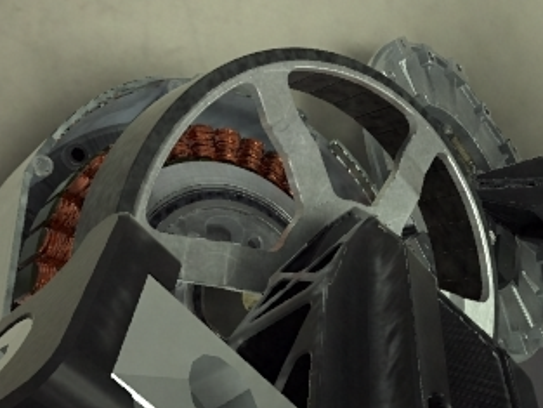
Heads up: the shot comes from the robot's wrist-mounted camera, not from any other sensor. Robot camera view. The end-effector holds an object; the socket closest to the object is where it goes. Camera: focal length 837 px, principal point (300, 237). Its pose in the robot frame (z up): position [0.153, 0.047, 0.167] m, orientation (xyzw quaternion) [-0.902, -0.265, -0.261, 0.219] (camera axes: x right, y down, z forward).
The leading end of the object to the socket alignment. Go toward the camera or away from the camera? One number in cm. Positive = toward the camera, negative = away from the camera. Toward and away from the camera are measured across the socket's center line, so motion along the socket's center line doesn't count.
+0.24

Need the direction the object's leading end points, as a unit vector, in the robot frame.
[-0.09, 0.12, -0.99]

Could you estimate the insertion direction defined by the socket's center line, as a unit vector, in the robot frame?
[0.00, 0.00, -1.00]

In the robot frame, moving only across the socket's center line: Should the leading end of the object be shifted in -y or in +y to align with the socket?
-y

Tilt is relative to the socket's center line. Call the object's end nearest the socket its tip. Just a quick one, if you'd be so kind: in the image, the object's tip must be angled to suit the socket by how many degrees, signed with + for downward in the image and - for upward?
+8°

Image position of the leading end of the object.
(255, 297)

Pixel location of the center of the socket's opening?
(237, 302)

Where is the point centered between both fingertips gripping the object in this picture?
(381, 253)

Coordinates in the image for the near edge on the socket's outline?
(206, 313)

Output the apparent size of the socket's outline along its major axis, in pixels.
76

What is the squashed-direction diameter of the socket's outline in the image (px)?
63

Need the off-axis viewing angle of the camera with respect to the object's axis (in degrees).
34

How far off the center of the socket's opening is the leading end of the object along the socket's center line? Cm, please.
0.28 cm

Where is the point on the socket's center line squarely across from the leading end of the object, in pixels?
(244, 299)

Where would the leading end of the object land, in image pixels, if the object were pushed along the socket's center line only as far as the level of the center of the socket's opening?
(247, 300)
